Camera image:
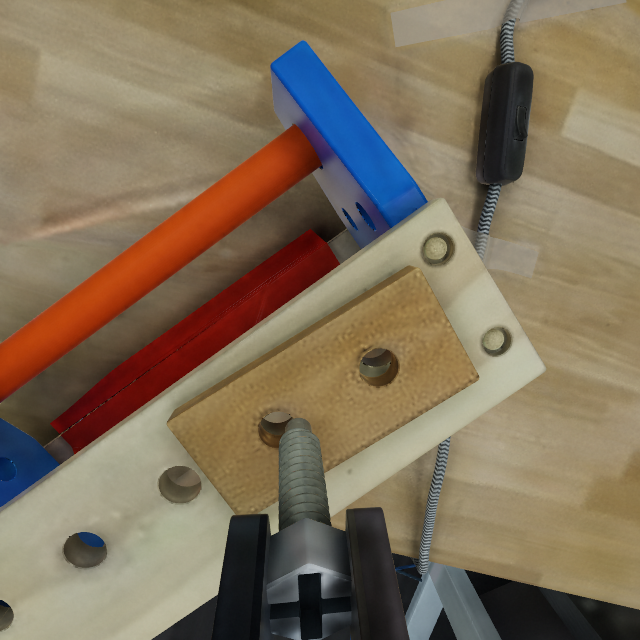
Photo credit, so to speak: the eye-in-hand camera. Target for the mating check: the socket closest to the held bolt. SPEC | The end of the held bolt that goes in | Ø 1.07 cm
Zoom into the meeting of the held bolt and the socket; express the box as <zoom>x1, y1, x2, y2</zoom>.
<zoom>160, 310, 380, 530</zoom>
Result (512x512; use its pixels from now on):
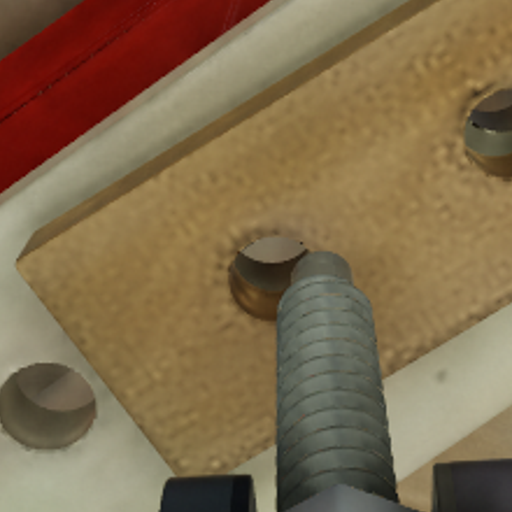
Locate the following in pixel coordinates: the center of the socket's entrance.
(274, 280)
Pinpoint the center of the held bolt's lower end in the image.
(321, 274)
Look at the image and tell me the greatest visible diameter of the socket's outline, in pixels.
92
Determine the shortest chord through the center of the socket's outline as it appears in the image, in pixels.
84
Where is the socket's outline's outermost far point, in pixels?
(276, 323)
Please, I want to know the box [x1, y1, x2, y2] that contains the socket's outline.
[228, 237, 320, 322]
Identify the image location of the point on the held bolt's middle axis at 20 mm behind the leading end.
(329, 391)
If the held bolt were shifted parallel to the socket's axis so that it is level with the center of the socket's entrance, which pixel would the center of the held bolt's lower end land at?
(318, 237)
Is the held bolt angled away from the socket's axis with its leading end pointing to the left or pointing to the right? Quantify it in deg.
0 degrees
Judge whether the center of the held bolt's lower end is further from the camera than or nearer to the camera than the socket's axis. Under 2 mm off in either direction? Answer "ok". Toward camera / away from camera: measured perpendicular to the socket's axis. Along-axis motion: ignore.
Nearer
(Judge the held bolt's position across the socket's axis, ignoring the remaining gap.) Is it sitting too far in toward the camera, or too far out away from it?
Too far in toward the camera
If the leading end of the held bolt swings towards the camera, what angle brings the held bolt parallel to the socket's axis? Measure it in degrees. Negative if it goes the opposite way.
-10
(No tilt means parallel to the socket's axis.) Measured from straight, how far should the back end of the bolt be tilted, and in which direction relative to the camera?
10°, toward the camera
